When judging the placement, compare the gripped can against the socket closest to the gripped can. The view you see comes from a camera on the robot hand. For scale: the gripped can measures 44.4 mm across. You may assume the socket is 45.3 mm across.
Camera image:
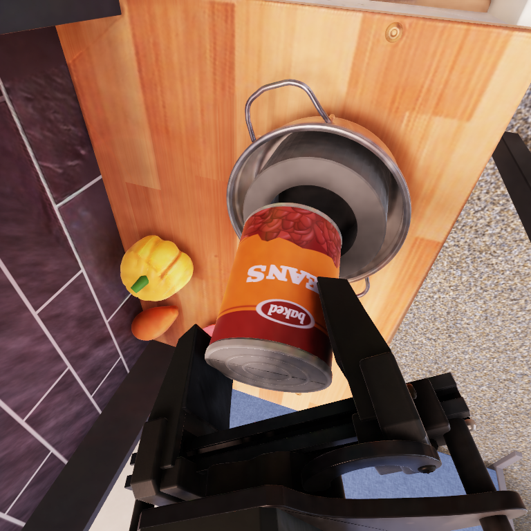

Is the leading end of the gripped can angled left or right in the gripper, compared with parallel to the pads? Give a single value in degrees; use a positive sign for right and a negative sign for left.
18

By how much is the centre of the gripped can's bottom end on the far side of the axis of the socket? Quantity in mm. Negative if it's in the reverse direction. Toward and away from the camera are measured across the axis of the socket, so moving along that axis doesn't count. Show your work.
Leading end at [291, 238], socket at [309, 227]
Gap along the axis ≈ 17.1 mm
Pushed straight in, it lands at [300, 217]
Its miss has a component of 5.2 px closer to the camera
Scale that way ≈ 1.68 px/mm
Offset = 5.2 / 1.68 = 3.1 mm
=> -3.1

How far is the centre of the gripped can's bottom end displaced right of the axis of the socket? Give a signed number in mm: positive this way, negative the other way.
-6.0

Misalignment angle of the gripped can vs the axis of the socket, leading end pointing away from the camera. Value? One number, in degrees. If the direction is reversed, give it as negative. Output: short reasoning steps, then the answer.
Leading end at [291, 238]
50 mm back along its center line: [272, 341]
If it were straight, that would be at [256, 322]
The difference has a component of 15.2 px farther from the camera
At about 1.62 px/mm, that's 15.2 / 1.62 = 9.4 mm
Its tail end leans asin(9.4 / 50) = 11° that way, so its leading end points closer to the camera
=> -11

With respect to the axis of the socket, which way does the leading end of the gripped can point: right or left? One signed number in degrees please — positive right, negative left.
-9

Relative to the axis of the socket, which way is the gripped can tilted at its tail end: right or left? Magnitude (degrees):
right, 9°
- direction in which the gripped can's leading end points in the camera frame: [0.19, -0.80, 0.56]
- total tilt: 14°
